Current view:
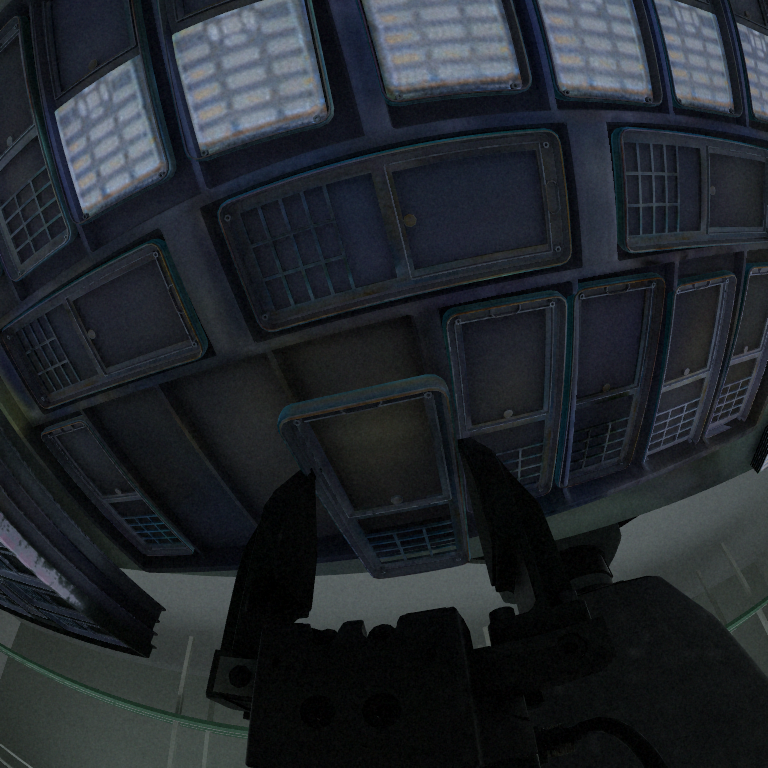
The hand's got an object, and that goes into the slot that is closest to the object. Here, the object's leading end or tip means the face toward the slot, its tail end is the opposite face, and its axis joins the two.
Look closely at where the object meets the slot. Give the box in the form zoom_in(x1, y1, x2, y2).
zoom_in(130, 210, 560, 640)
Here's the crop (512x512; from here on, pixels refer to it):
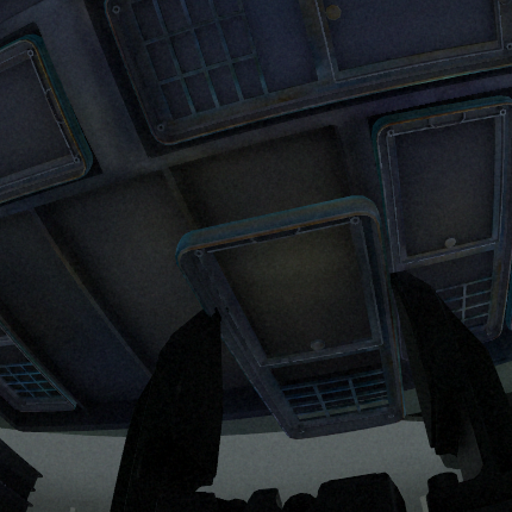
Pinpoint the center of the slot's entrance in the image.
(304, 292)
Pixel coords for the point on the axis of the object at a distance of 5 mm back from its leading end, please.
(320, 358)
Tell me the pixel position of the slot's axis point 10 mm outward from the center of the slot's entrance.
(305, 309)
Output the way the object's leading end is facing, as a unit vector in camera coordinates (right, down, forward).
[-0.06, -0.61, 0.79]
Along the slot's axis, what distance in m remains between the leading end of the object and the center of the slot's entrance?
0.0323 m
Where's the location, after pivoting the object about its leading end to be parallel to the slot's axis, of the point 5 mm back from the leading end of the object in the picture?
(320, 357)
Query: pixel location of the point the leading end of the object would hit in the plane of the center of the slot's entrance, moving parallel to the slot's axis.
(312, 286)
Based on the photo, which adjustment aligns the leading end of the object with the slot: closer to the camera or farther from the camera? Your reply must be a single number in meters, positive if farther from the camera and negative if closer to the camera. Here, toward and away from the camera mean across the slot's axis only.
0.0031
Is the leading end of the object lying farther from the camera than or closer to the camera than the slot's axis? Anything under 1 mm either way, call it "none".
closer
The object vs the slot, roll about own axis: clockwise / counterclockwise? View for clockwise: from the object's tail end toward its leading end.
clockwise
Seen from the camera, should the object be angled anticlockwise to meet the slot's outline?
Yes
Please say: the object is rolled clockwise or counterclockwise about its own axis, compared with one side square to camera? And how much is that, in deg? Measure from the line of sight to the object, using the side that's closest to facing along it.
8 degrees counterclockwise
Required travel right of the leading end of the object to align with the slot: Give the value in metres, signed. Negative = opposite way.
-0.0038
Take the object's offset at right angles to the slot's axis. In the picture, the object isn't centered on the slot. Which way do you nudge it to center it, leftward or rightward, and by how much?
Leftward, 3.8 mm
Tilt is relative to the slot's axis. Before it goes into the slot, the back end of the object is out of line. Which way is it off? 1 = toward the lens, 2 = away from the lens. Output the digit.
2
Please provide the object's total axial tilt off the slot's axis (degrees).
5
